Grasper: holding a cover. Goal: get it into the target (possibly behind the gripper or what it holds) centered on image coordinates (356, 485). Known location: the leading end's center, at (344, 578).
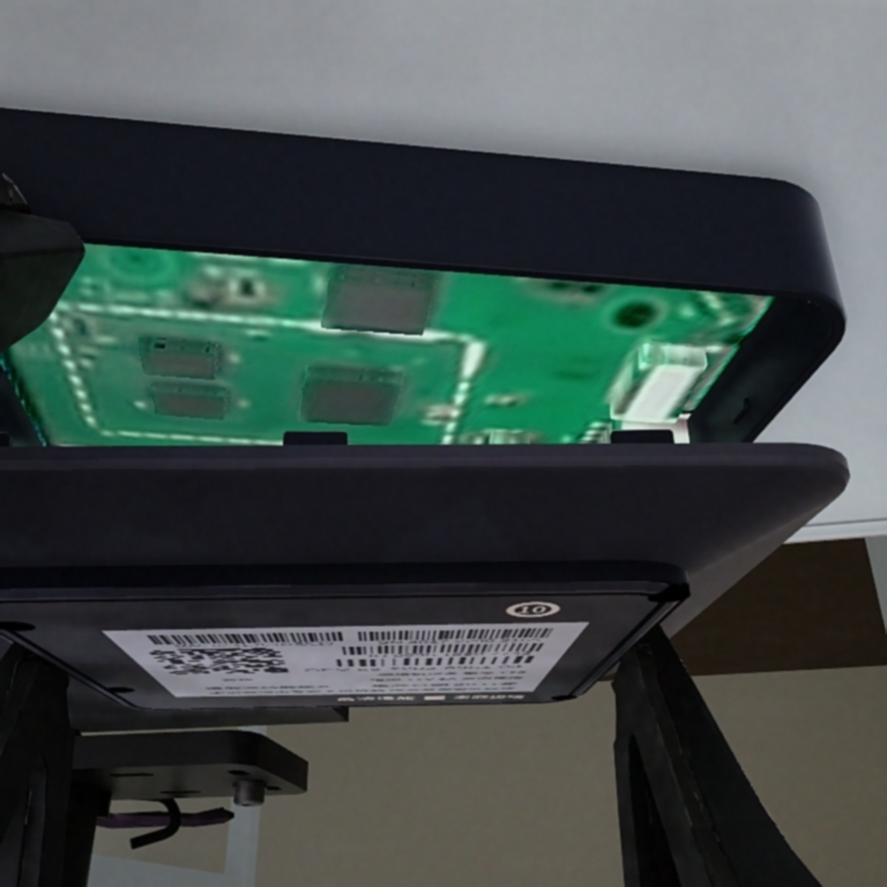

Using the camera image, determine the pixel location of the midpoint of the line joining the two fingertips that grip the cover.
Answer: (343, 657)
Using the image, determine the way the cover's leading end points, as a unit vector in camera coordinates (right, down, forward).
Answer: [-0.02, -0.91, 0.40]
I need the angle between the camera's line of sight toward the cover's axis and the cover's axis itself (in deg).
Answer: 74
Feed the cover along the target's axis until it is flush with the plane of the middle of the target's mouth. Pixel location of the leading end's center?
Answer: (348, 480)
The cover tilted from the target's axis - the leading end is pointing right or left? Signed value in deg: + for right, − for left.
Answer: -2
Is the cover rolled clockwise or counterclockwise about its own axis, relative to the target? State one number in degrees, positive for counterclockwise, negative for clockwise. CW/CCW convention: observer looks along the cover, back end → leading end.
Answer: 5
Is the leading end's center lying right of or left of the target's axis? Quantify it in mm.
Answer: 1.2 mm left
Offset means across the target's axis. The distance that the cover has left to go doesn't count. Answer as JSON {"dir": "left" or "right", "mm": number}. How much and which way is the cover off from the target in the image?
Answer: {"dir": "left", "mm": 1.2}
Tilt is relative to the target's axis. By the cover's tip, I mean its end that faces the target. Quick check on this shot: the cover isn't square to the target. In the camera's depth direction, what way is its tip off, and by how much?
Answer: Toward the camera, 4°
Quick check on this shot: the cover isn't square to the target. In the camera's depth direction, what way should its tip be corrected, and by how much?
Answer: Away from the camera, 4°
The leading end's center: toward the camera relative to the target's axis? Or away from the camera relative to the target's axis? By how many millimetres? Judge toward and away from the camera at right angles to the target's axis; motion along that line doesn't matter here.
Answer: 1.4 mm toward
